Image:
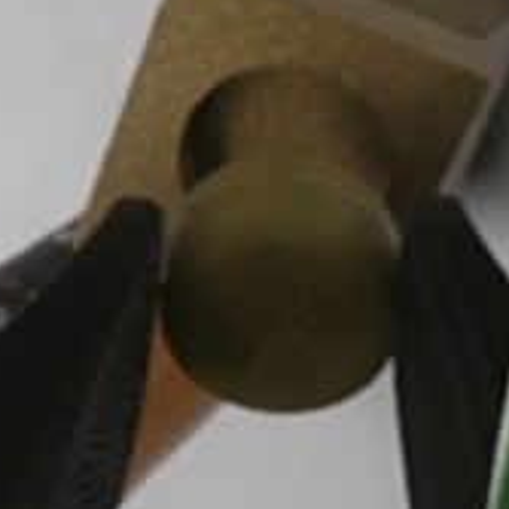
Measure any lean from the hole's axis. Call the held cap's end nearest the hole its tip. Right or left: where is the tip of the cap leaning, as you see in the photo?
left

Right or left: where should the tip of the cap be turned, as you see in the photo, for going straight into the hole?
right

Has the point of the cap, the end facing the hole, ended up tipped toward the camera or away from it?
Toward the camera

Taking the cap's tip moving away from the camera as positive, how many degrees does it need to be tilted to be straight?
9°

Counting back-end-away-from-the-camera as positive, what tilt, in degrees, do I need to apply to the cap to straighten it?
-9 degrees

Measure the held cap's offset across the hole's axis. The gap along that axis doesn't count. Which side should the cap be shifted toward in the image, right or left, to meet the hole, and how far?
Left, 2.2 mm
